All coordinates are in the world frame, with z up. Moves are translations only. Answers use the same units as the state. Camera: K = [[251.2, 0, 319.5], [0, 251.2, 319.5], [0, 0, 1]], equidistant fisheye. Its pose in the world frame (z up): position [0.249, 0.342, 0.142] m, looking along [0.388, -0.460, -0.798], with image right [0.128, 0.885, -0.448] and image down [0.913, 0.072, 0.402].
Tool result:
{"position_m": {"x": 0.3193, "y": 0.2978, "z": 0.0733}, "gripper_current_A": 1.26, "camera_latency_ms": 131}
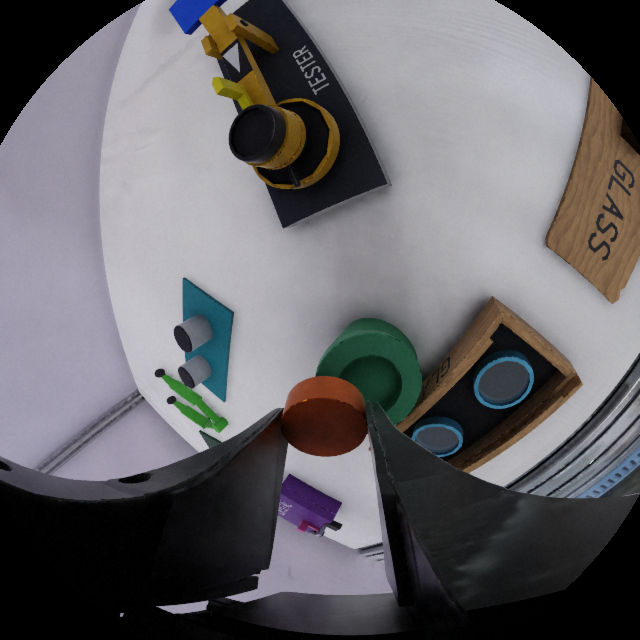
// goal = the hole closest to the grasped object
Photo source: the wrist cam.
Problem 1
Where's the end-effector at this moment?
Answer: {"x": 0.3193, "y": 0.2978, "z": 0.0733}
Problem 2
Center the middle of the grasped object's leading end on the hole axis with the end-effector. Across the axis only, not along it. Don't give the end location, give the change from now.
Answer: {"x": 0.0037, "y": 0.0220, "z": -0.0097}
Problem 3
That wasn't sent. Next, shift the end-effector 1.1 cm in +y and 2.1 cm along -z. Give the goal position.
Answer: {"x": 0.3193, "y": 0.3088, "z": 0.0523}
